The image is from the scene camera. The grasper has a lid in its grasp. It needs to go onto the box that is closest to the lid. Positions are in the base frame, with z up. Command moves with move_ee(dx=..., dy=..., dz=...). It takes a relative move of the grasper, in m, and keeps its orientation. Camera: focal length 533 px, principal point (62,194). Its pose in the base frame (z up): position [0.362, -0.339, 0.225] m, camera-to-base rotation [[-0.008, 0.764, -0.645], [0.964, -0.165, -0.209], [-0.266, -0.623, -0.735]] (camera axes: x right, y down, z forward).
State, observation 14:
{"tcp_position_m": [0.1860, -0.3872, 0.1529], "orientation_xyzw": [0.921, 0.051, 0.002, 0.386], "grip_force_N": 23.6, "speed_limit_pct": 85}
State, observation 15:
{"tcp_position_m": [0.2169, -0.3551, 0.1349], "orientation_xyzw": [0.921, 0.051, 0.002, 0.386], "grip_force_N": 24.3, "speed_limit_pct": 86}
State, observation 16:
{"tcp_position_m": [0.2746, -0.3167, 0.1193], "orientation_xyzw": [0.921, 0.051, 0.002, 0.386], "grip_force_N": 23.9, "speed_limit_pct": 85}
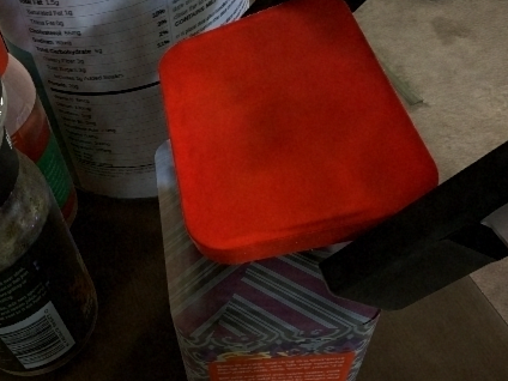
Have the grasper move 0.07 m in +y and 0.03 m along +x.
move_ee(dx=0.0300, dy=0.0700, dz=0.0000)
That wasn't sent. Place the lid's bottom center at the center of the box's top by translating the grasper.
move_ee(dx=0.0063, dy=-0.0066, dz=-0.0227)
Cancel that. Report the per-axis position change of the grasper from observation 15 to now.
[0.0577, 0.0384, -0.0156]
